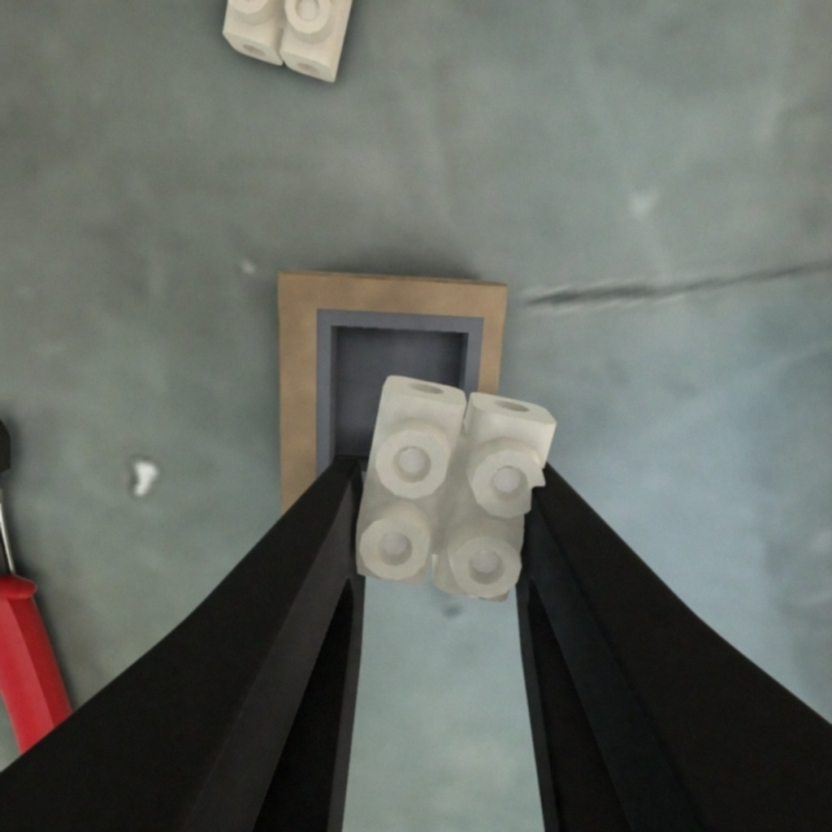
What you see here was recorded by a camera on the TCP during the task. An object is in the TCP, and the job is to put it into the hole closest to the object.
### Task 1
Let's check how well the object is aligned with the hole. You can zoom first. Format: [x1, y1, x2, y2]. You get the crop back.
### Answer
[280, 260, 670, 650]
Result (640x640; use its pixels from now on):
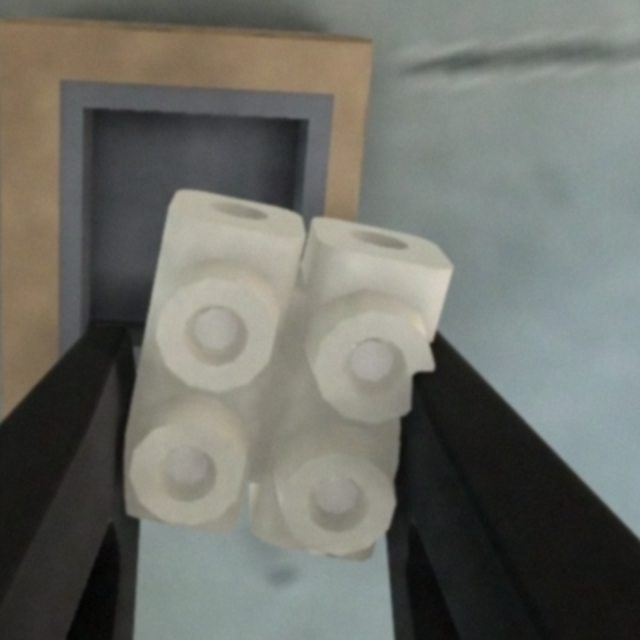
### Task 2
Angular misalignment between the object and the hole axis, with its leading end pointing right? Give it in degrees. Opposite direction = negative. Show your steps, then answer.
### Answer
Leading end at (274, 347)
10 mm back along its center line: (276, 395)
If it were straight, that would be at (284, 397)
The difference has a component of 7.8 px left
At about 13.7 px/mm, that's 7.8 / 13.7 = 0.6 mm
Its rear end leans asin(0.6 / 10) = 3° that way, so its leading end points right
Answer: 3
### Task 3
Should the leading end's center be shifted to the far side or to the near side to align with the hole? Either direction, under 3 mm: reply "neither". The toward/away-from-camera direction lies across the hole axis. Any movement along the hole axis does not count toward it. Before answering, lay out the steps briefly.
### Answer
Leading end at (274, 347), hole at (191, 235)
Gap along the axis ≈ 26.2 mm
Pushed straight in, it lands at (256, 262)
Its miss has a component of 32.2 px to the far side
Scale that way ≈ 8.6 px/mm
Offset = 32.2 / 8.6 = 3.7 mm
Answer: near side
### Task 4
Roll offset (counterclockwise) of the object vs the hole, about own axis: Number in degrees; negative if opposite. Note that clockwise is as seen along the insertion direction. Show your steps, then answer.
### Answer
Across its leading end, its midline runs from (155, 323) to (392, 371)
Matched to the hole, that would run from (153, 339) to (396, 355)
So it's rolled about 8° clockwise
Answer: -8
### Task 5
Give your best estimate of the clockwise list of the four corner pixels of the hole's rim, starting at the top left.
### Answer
(83, 107), (309, 119), (290, 353), (80, 344)
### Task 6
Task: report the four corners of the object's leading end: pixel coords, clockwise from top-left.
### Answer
(181, 187), (429, 238), (359, 495), (130, 448)
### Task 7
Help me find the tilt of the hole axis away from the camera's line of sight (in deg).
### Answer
14
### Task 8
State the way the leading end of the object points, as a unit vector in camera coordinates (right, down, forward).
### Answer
[0.04, -0.25, 0.97]
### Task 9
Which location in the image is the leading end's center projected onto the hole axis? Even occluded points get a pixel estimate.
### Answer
(186, 312)
